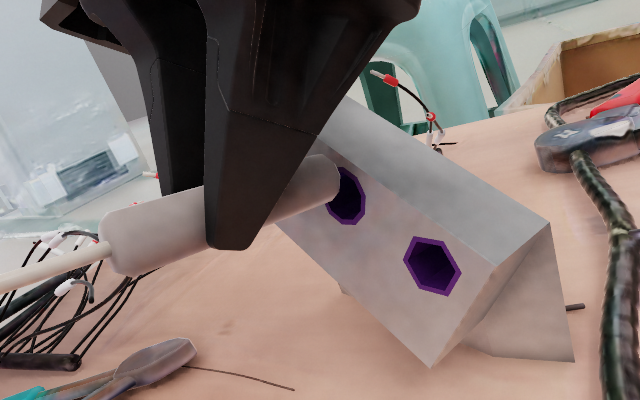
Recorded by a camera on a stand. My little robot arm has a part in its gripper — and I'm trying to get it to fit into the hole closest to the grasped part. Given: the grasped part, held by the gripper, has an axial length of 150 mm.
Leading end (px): (327, 176)
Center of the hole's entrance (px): (342, 196)
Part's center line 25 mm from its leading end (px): (270, 195)
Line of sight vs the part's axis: 47°
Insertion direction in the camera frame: [0.71, -0.29, 0.64]
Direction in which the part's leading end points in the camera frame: [0.71, -0.27, 0.65]
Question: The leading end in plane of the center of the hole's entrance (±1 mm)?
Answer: No
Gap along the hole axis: 6 mm
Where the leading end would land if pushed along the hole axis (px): (338, 171)
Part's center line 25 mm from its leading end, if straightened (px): (269, 196)
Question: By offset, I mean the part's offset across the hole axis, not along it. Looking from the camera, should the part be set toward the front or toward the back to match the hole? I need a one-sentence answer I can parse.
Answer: It should be set toward the back.
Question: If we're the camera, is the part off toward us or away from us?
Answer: toward us
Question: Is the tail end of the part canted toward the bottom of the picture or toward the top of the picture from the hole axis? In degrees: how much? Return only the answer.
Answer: 1° up
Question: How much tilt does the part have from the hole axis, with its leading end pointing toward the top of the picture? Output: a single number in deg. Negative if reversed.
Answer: -1
